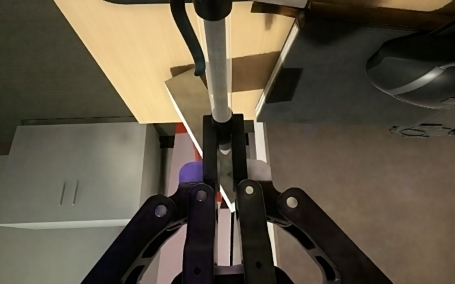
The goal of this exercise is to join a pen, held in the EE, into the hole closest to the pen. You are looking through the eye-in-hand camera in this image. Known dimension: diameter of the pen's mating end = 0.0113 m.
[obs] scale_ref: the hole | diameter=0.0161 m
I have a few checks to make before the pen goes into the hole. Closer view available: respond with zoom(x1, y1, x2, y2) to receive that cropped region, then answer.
zoom(190, 110, 290, 210)
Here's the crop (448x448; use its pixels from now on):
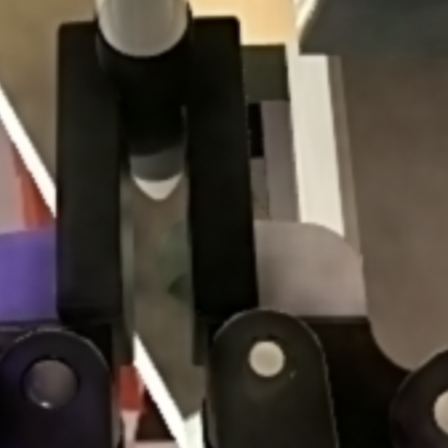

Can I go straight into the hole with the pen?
No. Shift the pen 6.3 mm right and 4.5 mm closer to the camera. Then slide it straight in.

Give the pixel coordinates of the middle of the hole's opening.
(201, 260)

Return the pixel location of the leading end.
(158, 188)

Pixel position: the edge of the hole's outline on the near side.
(204, 306)

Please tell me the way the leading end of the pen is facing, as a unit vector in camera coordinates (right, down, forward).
[0.02, 0.38, 0.93]

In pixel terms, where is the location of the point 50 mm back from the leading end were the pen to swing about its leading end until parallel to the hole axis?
(142, 39)

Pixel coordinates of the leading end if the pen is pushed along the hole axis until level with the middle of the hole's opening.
(163, 237)

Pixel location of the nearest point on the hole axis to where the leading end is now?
(201, 213)
